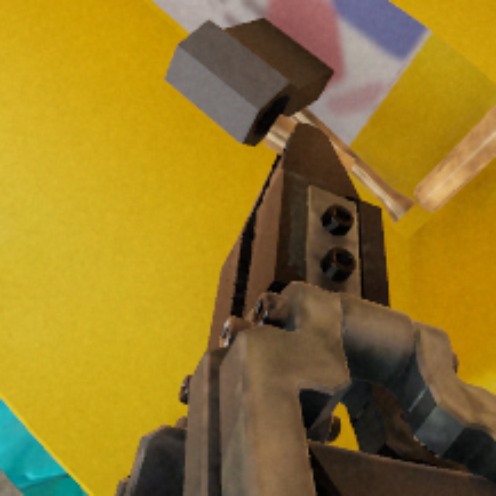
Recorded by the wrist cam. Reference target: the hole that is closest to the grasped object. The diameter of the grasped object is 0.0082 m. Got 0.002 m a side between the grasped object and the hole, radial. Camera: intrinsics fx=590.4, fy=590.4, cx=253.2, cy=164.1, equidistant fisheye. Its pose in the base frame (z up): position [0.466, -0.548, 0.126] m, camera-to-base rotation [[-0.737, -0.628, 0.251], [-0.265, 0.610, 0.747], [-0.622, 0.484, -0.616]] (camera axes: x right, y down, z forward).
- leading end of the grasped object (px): (271, 128)
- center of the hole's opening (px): (271, 115)
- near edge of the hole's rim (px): (265, 110)
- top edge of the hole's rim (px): (288, 95)
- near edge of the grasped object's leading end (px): (271, 127)
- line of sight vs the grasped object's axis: 87°
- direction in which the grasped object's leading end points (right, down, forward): [-0.85, -0.53, 0.05]
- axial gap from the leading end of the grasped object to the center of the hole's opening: 1 mm
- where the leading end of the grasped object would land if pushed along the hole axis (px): (268, 126)
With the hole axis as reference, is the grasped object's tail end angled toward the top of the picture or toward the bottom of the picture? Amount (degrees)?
8° up
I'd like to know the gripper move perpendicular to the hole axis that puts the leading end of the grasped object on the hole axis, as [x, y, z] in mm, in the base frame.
[0.0, -4.0, 0.7]
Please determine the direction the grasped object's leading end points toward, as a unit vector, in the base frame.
[0.97, -0.06, 0.24]
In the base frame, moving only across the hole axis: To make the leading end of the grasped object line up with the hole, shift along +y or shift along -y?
-y
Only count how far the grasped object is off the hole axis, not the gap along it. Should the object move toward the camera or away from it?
toward
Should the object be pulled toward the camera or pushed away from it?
pulled
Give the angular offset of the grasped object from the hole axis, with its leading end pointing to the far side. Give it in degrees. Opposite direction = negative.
-12
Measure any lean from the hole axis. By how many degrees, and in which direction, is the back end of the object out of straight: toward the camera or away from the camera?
12°, away from the camera
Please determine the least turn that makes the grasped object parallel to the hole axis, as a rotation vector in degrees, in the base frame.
[0, 14, 3]
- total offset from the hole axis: 4 mm
